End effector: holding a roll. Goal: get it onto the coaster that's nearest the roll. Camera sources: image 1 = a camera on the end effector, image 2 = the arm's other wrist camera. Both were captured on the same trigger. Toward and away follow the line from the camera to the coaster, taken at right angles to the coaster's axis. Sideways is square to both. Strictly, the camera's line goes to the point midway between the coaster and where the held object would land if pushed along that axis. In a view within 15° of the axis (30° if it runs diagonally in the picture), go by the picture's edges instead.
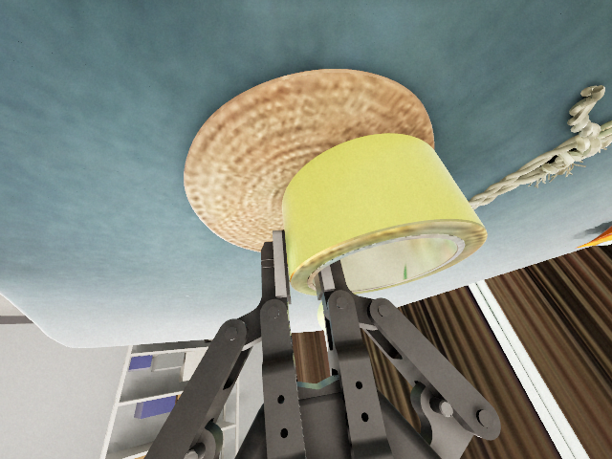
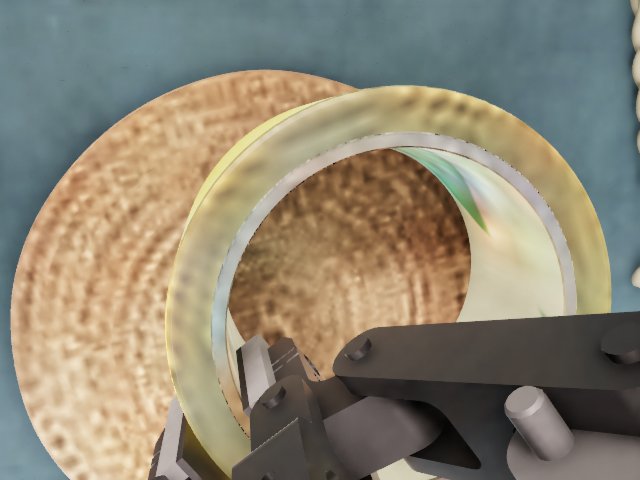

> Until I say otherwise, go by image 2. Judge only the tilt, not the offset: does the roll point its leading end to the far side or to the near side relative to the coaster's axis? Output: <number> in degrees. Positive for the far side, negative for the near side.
-2
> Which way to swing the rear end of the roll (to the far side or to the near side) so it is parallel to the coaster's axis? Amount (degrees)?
Near side, 2°
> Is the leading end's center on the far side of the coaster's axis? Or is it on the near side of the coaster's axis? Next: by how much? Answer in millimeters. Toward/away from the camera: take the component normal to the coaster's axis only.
Near side, 7 mm
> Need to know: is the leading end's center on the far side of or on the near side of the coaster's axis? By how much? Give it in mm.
Near side, 7 mm
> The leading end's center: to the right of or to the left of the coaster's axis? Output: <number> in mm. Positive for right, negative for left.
27
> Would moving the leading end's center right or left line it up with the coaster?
Left
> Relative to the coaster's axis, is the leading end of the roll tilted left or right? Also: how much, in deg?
0°
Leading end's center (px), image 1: (356,200)
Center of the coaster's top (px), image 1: (315,204)
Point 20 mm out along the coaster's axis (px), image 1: (320,229)
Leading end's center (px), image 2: (351,271)
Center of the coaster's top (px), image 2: (285,334)
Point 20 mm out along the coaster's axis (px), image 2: (292,358)
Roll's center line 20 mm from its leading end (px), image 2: (368,289)
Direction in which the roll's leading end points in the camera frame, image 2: [-0.17, -0.18, 0.97]
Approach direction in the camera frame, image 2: [-0.16, -0.16, 0.97]
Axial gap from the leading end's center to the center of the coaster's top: 3 mm
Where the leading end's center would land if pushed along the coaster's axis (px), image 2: (349,269)
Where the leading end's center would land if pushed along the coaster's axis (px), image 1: (355,197)
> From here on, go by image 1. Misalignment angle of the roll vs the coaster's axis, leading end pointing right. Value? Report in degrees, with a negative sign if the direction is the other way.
0
